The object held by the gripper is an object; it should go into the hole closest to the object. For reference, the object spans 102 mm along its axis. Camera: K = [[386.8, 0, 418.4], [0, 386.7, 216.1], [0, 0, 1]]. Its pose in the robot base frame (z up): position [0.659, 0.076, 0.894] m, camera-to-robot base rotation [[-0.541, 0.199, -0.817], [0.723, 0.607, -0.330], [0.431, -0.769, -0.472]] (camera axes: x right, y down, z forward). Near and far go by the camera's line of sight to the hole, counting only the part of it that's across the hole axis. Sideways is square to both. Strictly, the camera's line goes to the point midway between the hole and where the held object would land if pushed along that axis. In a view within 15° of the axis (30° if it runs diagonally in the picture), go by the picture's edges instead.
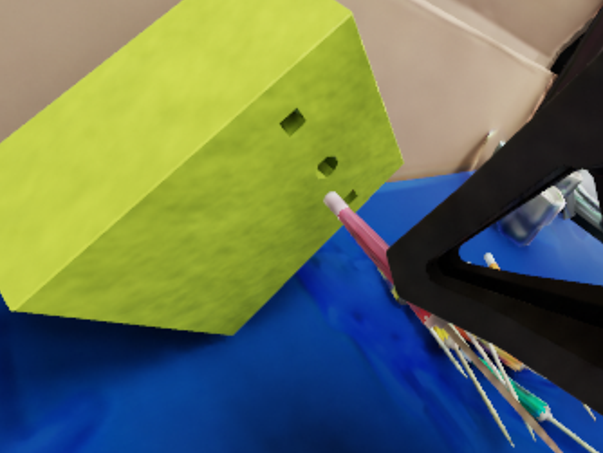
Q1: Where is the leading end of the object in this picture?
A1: [328, 195]
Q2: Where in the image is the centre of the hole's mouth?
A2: [326, 167]
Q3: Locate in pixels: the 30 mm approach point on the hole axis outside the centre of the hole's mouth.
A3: [387, 220]
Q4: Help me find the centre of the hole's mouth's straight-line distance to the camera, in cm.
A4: 13.8 cm
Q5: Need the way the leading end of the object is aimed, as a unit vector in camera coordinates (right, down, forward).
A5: [-0.67, -0.68, 0.29]
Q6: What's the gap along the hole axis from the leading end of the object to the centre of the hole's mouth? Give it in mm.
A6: 10 mm
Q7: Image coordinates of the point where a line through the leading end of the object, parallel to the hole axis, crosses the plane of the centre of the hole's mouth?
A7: [308, 177]
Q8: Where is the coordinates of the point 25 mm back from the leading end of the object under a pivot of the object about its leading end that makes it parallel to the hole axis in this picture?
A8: [381, 243]
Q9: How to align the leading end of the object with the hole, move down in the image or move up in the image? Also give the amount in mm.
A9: Up, 7 mm
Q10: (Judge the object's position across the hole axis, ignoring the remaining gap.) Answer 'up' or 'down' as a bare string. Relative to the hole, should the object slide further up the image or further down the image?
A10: up
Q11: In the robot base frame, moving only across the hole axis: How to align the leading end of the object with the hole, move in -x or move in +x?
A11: -x
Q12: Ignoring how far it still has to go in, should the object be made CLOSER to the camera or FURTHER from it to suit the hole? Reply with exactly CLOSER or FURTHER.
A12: FURTHER
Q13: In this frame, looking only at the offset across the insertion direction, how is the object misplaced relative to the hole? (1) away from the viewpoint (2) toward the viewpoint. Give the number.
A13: 2
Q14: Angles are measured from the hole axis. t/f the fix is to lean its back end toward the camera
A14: true
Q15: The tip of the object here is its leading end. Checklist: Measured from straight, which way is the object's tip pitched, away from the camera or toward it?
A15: The tip is pitched 3° toward the camera.
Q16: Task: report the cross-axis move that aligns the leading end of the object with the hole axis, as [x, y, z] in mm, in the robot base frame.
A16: [-6.9, 0.0, 3.3]
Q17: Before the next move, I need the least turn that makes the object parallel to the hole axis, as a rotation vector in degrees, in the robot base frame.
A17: [6, 0, 1]
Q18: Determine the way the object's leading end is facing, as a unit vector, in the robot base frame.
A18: [-0.01, -0.99, 0.10]
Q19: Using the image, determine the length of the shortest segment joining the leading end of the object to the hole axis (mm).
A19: 8 mm
